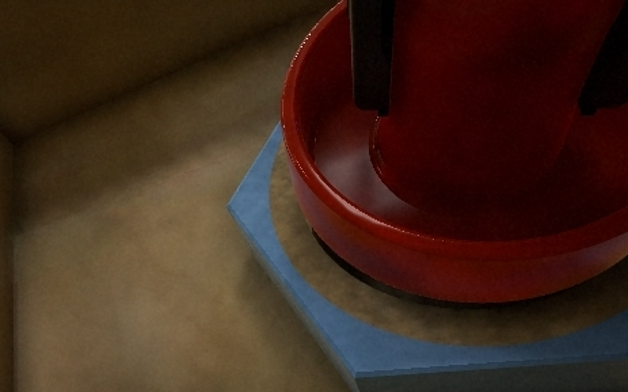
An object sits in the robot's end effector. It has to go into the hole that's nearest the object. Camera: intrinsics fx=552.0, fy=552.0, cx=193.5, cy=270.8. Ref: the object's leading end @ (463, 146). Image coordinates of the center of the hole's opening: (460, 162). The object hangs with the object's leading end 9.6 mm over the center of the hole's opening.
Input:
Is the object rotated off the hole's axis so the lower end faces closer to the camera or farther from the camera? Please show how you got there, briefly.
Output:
If it were straight, the object would be seen about 40° from end-on
It's seen about 37° from end-on
Its rear end leans 40 - 37 = 3° closer to the camera, so its lower end points farther from the camera
Answer: Farther
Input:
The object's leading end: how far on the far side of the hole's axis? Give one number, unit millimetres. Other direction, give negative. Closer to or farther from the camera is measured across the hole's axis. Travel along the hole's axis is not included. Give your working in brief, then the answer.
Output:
Lower end at (463, 146), hole at (460, 162)
Gap along the axis ≈ 9.6 mm
Pushed straight in, it lands at (461, 173)
Its miss has a component of 11.2 px closer to the camera
Scale that way ≈ 3.46 px/mm
Offset = 11.2 / 3.46 = 3.2 mm
Answer: -3.2
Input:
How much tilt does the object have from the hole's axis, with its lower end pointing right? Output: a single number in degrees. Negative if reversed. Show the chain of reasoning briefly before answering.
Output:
Lower end at (463, 146)
30 mm back along its center line: (488, 37)
If it were straight, that would be at (471, 32)
The difference has a component of 18.4 px right
At about 6.58 px/mm, that's 18.4 / 6.58 = 2.8 mm
Its rear end leans asin(2.8 / 30) = 5° that way, so its lower end points left
Answer: -5
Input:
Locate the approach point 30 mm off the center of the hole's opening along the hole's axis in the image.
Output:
(467, 62)
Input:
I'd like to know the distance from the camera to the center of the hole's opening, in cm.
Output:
14.6 cm
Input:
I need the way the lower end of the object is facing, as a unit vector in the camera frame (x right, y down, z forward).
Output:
[0.28, 0.42, 0.86]
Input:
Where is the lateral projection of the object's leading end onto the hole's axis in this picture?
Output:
(462, 134)
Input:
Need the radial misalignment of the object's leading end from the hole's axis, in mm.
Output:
3.3 mm
